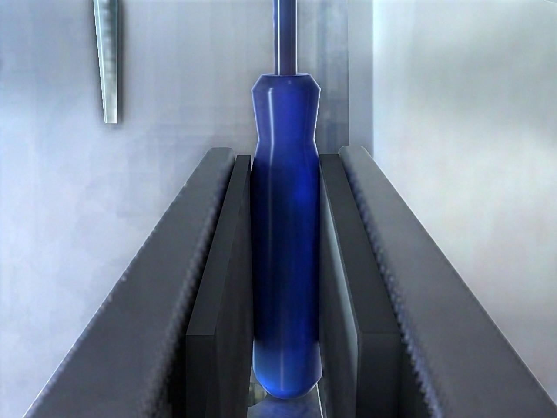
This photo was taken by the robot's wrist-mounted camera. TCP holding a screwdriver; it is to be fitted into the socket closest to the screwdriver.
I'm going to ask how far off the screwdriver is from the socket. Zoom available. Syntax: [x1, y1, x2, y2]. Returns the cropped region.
[110, 128, 400, 418]
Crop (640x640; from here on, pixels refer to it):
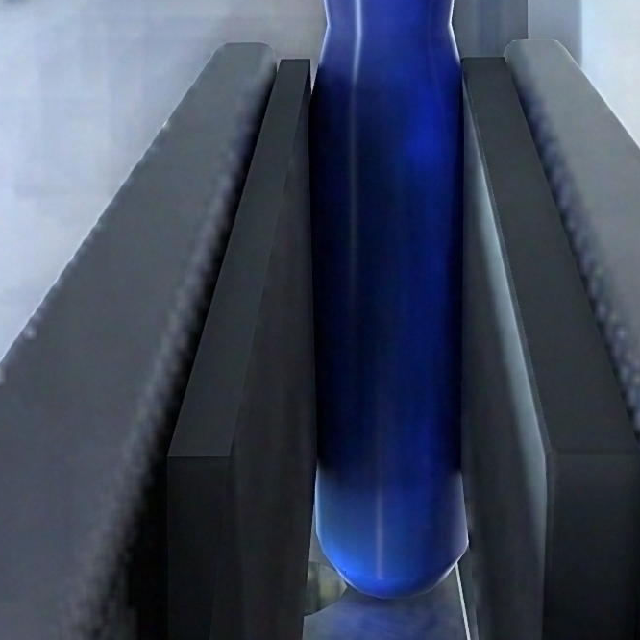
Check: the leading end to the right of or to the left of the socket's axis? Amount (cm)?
0.99 cm right
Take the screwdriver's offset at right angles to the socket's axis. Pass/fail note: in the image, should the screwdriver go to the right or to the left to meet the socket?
To the left
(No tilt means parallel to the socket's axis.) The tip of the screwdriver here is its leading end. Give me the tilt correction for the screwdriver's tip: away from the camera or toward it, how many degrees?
Toward the camera, 13°
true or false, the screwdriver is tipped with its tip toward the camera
false
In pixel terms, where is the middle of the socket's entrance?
(262, 588)
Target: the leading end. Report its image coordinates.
(394, 566)
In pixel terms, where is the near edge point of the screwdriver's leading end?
(398, 607)
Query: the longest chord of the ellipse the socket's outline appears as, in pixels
170
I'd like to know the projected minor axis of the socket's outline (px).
65
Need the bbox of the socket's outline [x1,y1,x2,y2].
[177, 557, 347, 622]
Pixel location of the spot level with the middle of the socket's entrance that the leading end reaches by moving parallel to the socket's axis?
(394, 584)
